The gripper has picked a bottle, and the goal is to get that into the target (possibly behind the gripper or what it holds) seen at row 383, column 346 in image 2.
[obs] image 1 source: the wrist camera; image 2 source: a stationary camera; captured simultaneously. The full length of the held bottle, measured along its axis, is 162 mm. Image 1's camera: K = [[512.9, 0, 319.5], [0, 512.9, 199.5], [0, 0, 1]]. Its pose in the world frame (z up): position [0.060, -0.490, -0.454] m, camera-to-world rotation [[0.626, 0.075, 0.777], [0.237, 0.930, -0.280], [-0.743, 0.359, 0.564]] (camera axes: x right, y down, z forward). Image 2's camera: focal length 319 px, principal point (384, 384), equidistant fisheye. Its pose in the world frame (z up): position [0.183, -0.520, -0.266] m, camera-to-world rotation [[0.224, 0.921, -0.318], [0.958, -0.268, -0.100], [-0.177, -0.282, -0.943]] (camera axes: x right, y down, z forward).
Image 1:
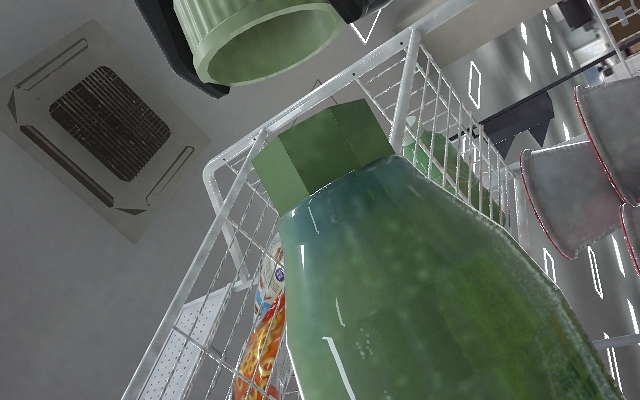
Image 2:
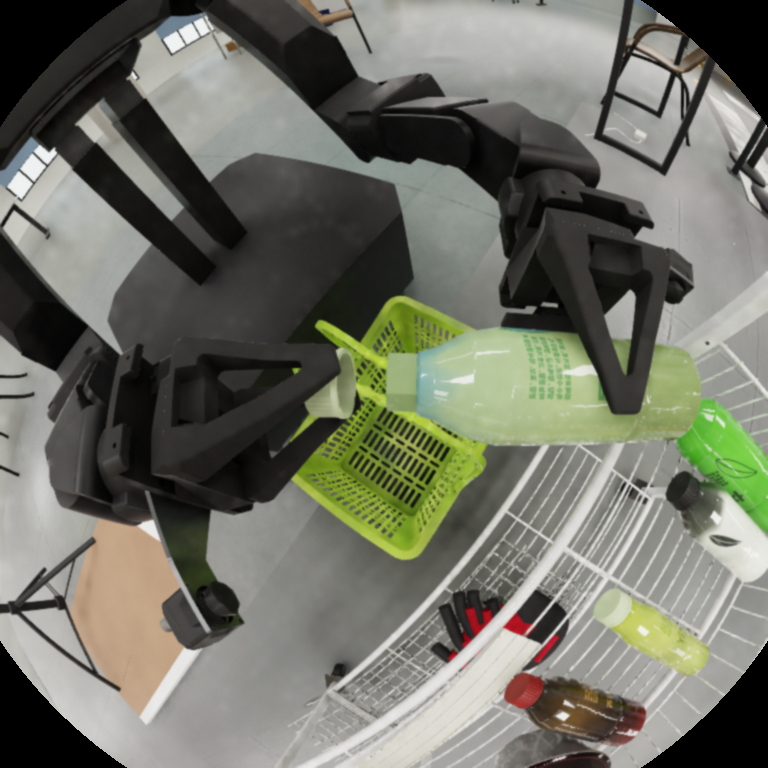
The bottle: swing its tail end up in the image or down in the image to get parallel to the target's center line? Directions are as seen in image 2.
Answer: up
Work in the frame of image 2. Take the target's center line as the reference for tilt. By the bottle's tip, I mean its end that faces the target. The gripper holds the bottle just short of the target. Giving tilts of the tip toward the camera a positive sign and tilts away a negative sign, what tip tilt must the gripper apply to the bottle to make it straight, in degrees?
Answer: -4.6°
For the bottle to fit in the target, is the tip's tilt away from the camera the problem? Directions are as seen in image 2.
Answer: No
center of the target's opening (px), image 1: (272, 48)
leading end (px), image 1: (309, 134)
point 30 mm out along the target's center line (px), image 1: (330, 182)
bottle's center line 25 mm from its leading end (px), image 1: (370, 243)
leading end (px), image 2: (388, 382)
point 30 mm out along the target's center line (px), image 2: (412, 382)
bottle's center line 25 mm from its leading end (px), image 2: (444, 384)
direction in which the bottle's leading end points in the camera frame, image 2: [-1.00, -0.03, 0.09]
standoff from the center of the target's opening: 19 mm
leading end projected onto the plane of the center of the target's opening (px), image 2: (346, 383)
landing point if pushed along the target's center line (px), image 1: (272, 48)
